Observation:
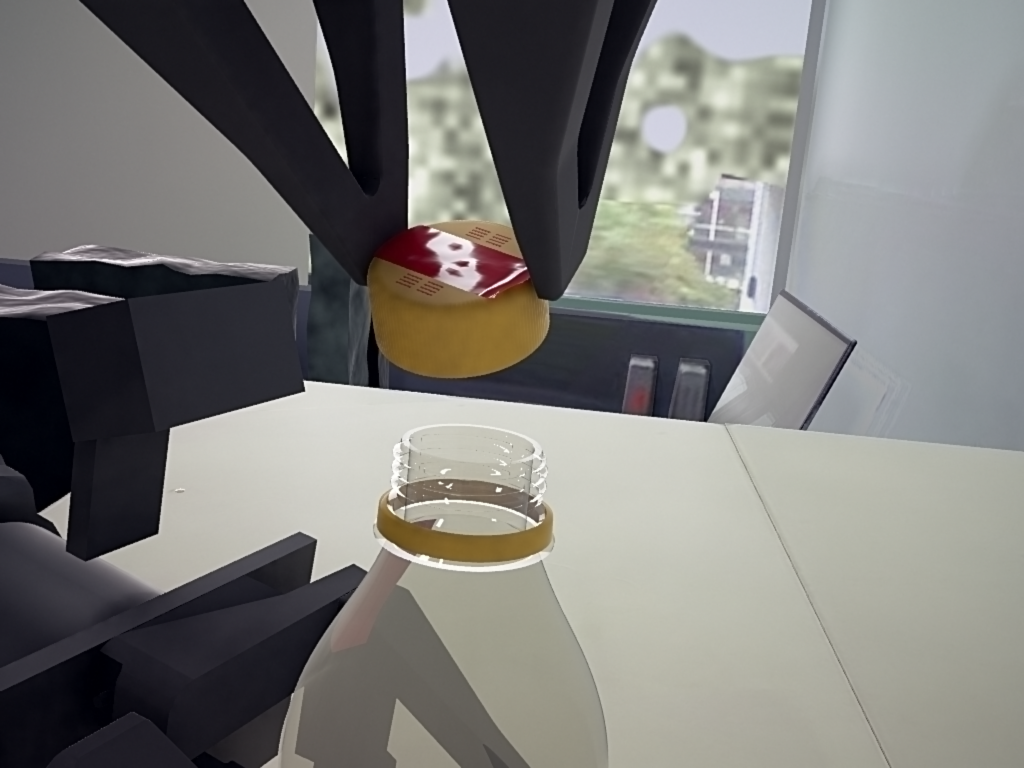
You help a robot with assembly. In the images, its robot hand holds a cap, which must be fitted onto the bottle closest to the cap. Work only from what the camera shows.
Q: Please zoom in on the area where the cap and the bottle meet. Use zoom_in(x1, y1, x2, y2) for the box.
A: zoom_in(280, 200, 610, 530)
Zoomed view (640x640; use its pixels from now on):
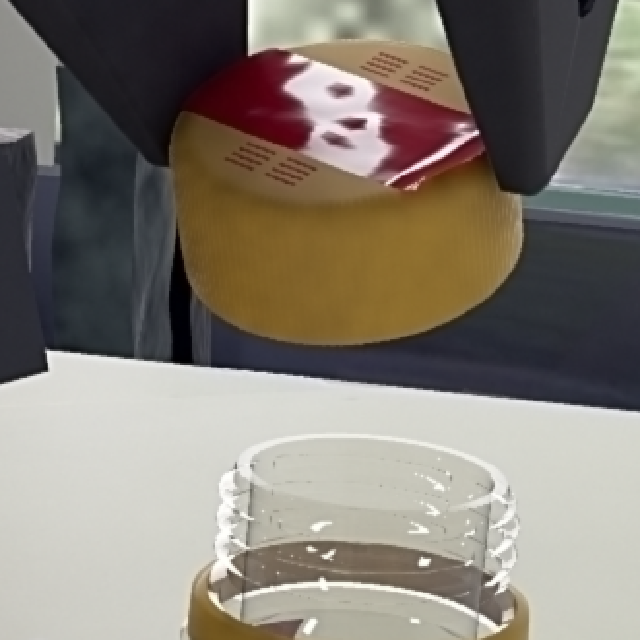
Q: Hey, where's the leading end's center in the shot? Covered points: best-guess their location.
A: (353, 242)
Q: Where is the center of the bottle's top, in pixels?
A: (372, 470)
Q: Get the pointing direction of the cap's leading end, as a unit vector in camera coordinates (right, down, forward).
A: [0.06, 0.79, 0.61]
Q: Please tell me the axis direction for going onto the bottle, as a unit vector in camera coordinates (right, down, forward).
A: [-0.08, 0.97, 0.23]
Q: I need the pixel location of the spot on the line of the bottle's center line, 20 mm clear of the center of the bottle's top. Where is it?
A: (389, 251)
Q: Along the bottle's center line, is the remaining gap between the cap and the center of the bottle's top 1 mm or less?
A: No
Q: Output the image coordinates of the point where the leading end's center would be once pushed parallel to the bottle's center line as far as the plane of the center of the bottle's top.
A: (337, 464)
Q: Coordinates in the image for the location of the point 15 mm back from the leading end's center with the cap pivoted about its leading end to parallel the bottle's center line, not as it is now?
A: (365, 71)
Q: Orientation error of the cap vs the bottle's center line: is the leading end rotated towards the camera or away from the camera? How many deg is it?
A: Away, 25°
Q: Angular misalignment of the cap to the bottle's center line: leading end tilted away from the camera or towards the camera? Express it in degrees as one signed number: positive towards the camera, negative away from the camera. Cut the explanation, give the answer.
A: -25
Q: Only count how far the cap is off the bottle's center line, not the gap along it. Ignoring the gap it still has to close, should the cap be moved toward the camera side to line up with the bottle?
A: Yes
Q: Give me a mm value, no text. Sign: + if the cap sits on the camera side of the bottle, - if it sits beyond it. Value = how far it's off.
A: -0.9
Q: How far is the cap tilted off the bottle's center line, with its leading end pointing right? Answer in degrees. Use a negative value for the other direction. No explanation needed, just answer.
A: 8
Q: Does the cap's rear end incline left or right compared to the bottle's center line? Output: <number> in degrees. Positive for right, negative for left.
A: -8
